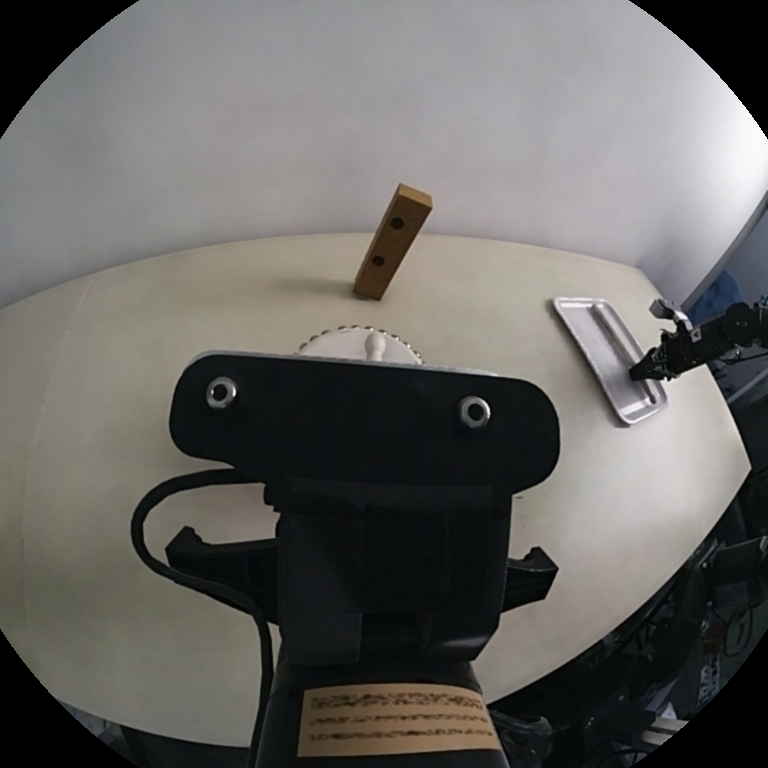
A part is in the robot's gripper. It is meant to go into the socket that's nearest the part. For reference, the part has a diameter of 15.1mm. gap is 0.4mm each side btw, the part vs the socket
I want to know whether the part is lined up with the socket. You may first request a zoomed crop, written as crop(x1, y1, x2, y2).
crop(280, 160, 520, 400)
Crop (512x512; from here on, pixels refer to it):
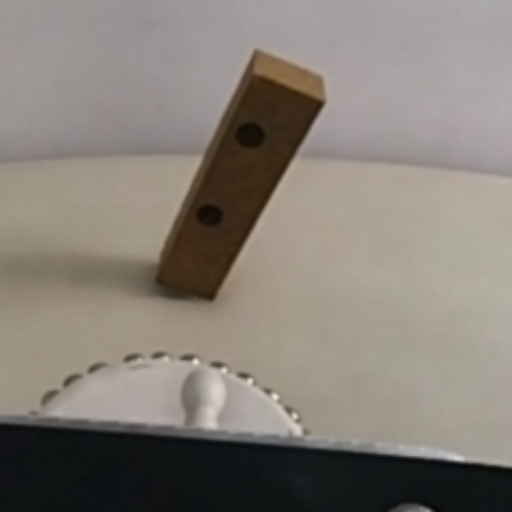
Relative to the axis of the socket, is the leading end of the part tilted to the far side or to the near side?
near side
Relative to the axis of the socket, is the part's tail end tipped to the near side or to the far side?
far side
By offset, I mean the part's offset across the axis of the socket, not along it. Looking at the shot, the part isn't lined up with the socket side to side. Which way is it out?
Left
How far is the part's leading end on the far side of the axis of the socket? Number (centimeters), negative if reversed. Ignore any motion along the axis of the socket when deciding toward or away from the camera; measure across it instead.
-0.6
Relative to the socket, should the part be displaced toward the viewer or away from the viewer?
Away from the viewer
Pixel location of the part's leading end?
(204, 370)
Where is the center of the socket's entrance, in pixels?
(249, 135)
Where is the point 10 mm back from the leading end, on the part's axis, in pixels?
(202, 396)
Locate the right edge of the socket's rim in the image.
(264, 137)
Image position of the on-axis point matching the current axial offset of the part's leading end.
(232, 384)
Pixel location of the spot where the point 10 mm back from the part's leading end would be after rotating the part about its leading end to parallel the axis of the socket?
(202, 392)
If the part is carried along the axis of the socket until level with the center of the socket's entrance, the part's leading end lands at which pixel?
(232, 124)
